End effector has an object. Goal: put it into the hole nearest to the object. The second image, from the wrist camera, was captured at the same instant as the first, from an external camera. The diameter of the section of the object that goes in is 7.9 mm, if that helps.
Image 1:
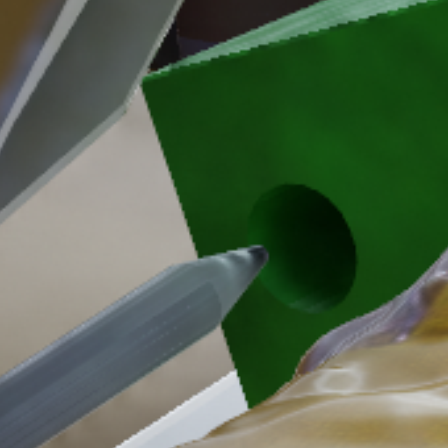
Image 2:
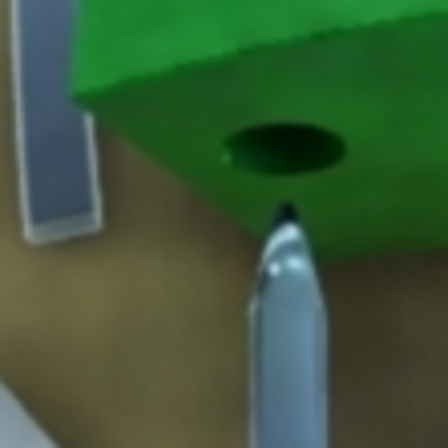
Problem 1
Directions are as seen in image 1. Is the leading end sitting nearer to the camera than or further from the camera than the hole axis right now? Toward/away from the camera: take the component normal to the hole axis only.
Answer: Nearer
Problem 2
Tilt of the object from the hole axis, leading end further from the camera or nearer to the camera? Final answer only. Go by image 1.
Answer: Nearer
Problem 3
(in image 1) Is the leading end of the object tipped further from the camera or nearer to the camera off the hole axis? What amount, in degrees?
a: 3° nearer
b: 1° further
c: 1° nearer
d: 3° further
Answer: a
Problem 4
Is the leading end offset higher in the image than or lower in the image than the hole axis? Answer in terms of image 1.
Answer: Higher
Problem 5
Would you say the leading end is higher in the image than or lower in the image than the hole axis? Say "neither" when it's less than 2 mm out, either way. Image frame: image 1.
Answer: neither
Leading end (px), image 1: [260, 253]
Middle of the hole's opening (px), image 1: [301, 248]
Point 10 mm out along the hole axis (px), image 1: [242, 276]
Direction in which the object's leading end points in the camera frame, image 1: [0.55, -0.41, 0.73]
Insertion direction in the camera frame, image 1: [0.56, -0.30, 0.77]
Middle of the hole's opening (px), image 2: [283, 150]
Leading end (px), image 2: [286, 204]
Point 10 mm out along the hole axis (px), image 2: [283, 232]
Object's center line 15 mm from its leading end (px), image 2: [288, 340]
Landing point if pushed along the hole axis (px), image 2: [286, 144]
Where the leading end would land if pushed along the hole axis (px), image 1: [303, 233]
